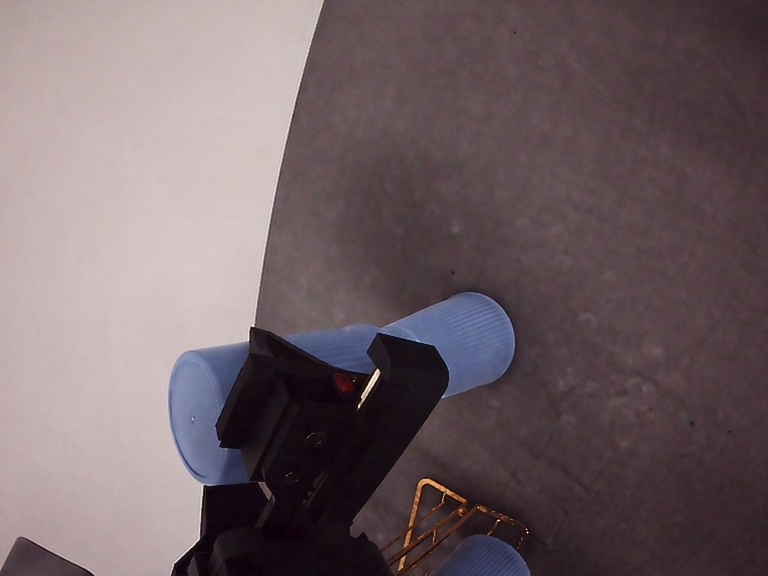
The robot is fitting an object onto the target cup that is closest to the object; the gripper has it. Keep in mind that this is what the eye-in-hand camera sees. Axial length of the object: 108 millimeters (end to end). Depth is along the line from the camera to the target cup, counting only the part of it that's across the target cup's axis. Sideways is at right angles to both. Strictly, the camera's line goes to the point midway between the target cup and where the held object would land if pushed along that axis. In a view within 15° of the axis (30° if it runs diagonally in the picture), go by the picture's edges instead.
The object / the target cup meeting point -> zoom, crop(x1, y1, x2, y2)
crop(170, 176, 570, 576)
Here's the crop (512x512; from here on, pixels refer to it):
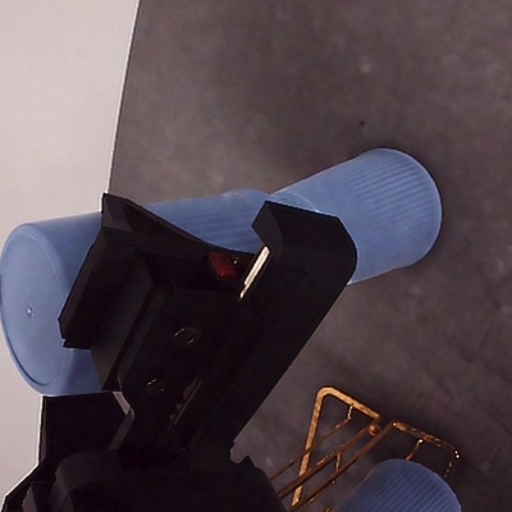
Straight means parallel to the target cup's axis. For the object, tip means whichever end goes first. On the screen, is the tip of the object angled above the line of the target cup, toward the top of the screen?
No
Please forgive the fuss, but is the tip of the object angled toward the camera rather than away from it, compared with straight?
No
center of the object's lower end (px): [245, 279]
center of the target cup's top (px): [287, 245]
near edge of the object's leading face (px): [318, 255]
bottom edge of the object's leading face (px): [270, 366]
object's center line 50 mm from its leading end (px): [162, 293]
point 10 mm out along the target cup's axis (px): [275, 250]
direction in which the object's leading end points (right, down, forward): [0.60, 0.09, 0.79]
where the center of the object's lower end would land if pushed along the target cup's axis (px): [296, 259]
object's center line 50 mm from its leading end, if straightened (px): [158, 311]
